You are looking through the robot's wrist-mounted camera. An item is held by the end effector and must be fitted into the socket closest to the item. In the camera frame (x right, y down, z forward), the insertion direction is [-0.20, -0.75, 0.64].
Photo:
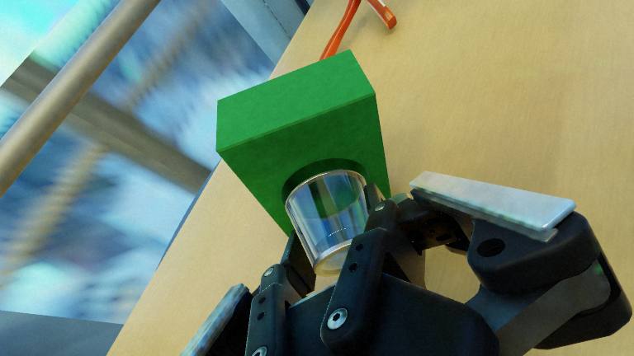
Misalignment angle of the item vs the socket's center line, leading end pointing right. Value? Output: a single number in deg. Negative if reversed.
-5

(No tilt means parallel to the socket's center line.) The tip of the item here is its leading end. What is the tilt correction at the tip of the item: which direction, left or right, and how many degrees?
Right, 5°

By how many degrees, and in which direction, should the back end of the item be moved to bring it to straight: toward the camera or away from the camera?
3°, toward the camera

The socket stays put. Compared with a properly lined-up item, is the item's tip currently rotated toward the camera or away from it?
The tip is rotated 3° toward the camera.

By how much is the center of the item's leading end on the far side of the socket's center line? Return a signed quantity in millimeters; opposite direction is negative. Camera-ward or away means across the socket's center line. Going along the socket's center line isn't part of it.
0.3

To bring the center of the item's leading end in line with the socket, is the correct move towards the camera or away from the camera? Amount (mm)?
0.3 mm towards

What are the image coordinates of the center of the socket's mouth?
(326, 190)

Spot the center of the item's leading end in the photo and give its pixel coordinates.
(326, 197)

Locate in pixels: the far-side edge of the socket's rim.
(332, 213)

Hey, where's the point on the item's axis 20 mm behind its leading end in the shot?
(337, 226)

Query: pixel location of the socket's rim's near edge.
(318, 160)

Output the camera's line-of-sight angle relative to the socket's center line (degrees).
53

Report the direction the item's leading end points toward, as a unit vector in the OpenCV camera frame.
[-0.29, -0.75, 0.59]

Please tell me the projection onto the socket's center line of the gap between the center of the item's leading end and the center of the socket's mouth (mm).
4.7

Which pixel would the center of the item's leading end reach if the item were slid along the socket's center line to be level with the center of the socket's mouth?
(324, 191)

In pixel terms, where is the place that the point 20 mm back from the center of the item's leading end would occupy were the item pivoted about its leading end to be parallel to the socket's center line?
(334, 226)

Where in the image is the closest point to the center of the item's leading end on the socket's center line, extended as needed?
(327, 196)
